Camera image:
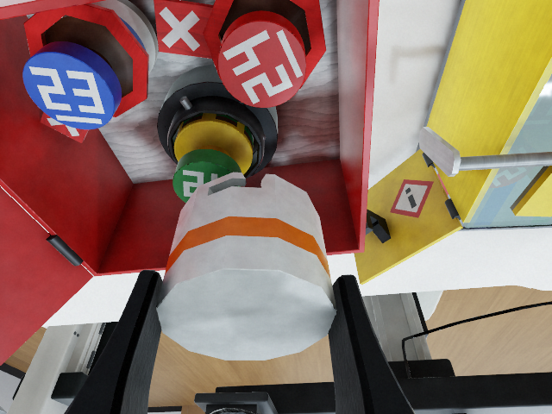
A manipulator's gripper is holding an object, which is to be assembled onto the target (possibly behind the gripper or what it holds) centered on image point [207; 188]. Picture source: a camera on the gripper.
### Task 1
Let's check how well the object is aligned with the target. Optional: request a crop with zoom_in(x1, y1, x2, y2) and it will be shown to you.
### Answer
zoom_in(120, 110, 410, 400)
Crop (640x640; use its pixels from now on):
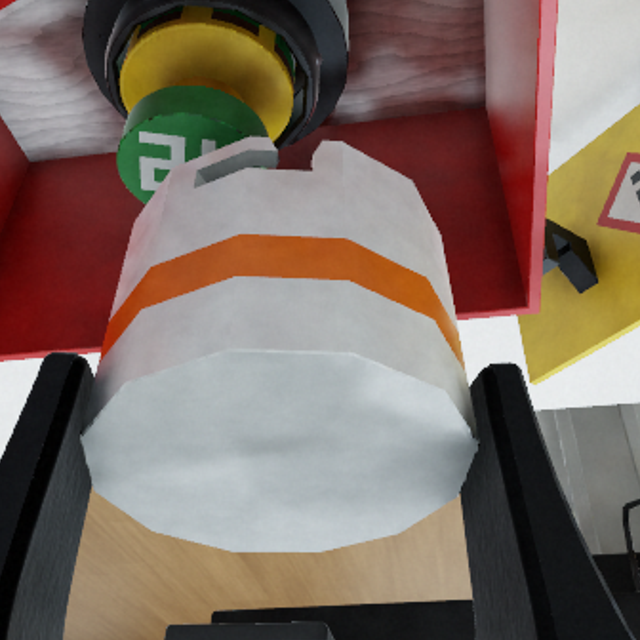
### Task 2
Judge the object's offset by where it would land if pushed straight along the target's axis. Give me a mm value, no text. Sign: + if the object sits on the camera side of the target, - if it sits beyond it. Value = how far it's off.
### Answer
-2.0
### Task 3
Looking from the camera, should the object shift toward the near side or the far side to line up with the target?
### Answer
Near side
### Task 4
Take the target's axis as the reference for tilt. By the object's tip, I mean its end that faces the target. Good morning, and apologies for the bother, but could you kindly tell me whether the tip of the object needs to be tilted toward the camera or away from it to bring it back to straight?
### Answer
Toward
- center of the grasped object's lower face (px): (288, 256)
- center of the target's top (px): (192, 172)
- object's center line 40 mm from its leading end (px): (283, 424)
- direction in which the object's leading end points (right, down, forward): [-0.03, -0.67, 0.74]
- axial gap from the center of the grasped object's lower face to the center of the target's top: 19.2 mm
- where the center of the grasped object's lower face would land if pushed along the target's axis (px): (292, 191)
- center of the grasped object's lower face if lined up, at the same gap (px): (179, 237)
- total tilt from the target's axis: 5.3 deg
